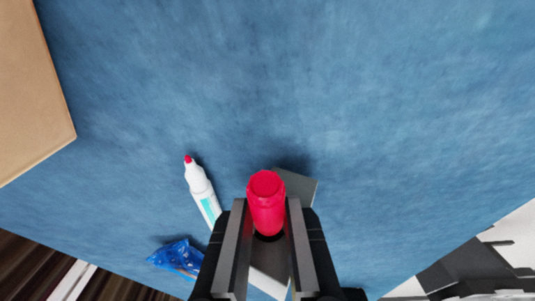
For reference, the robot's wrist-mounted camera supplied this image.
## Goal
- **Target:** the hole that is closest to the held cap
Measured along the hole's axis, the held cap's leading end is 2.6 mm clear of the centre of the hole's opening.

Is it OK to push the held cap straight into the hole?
Not yet. Tilt the held cap's back end 10° farther from the camera, pivoting on its leading end. Then push it straight in.
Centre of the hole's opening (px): (268, 223)
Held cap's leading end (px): (268, 220)
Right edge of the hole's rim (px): (286, 222)
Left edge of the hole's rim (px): (250, 224)
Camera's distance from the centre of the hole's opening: 10.7 cm
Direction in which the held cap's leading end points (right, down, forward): [0.04, 0.65, 0.76]
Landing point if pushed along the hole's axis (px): (268, 222)
